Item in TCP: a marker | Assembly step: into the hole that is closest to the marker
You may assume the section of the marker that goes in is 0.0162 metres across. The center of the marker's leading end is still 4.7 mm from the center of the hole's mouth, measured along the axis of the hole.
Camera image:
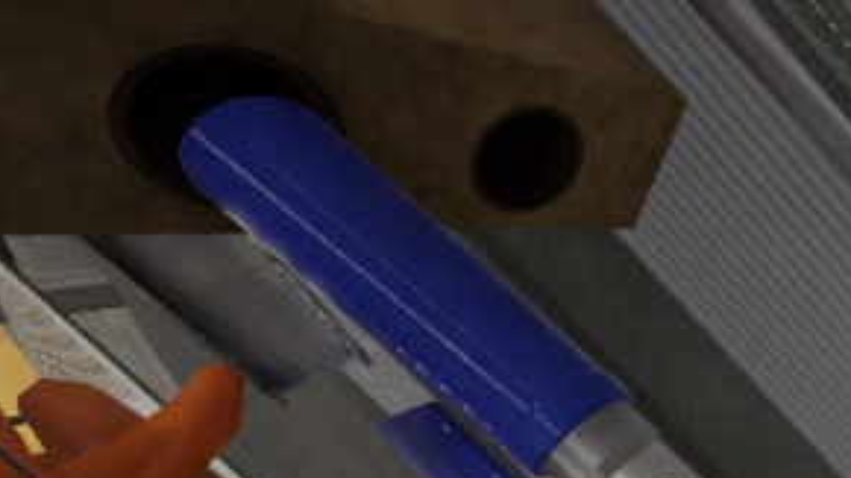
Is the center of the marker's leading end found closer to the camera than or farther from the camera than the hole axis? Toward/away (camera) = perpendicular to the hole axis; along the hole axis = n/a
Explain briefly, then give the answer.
Leading end at (259, 150), hole at (242, 134)
Gap along the axis ≈ 4.7 mm
Pushed straight in, it lands at (226, 120)
Its miss has a component of 21.5 px closer to the camera
Scale that way ≈ 9.72 px/mm
Offset = 21.5 / 9.72 = 2.2 mm
Answer: closer

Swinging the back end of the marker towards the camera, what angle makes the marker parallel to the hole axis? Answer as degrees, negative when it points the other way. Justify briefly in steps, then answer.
Leading end at (259, 150)
50 mm back along its center line: (603, 450)
If it were straight, that would be at (577, 449)
The difference has a component of 21.5 px farther from the camera
At about 2.87 px/mm, that's 21.5 / 2.87 = 7.5 mm
Its back end leans asin(7.5 / 50) = 9° that way, so its leading end points closer to the camera
Answer: 9
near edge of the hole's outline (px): (166, 63)
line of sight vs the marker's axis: 54 degrees
